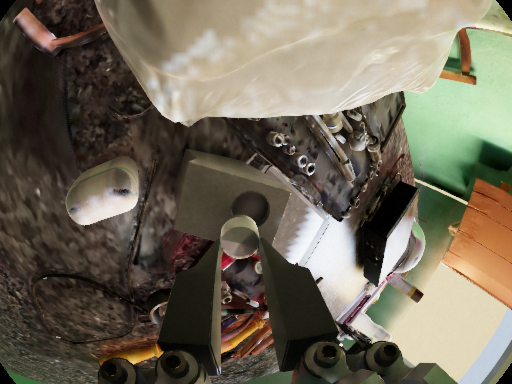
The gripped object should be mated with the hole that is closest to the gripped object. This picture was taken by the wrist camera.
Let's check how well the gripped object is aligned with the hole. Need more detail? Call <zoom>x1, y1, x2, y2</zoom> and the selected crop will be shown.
<zoom>180, 160, 300, 280</zoom>
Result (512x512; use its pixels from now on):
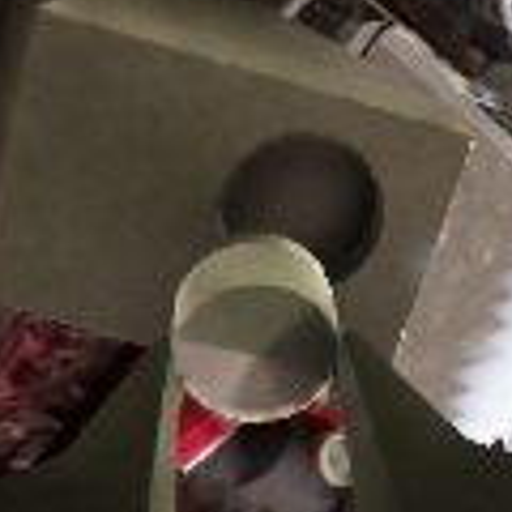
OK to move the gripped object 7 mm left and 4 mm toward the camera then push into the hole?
No. That move goes the wrong way. Tilt the gripped object's rear end 4 degrees toward the camera, pivoting on its leading end. Move the gripped object 7 mm right and 4 mm toward the camera. Then guide it straight in.
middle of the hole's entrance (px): (301, 214)
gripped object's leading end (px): (253, 301)
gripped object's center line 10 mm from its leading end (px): (256, 344)
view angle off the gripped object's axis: 28 degrees
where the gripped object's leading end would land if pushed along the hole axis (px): (252, 247)
